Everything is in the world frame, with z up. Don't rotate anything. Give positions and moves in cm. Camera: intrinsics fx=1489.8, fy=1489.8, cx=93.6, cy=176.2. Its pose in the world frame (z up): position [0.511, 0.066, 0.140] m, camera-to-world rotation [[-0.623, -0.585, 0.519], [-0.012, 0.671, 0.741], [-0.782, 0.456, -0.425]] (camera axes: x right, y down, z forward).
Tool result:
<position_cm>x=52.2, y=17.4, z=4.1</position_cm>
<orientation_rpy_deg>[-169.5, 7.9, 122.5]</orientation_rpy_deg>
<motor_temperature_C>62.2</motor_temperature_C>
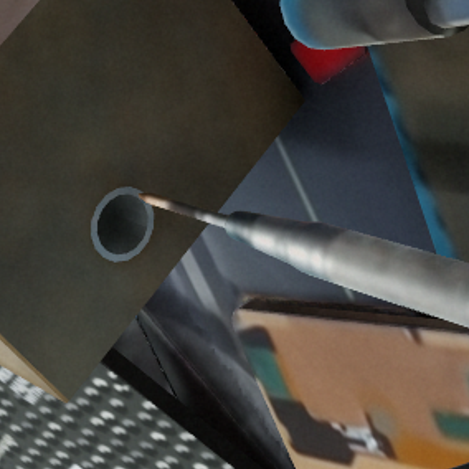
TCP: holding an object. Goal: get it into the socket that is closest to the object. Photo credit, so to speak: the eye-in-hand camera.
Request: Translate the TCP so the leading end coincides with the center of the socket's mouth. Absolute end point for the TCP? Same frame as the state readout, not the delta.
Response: x=52.2, y=17.8, z=4.4
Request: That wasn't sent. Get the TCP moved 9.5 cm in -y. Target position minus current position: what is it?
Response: x=0.0, y=-9.5, z=0.0
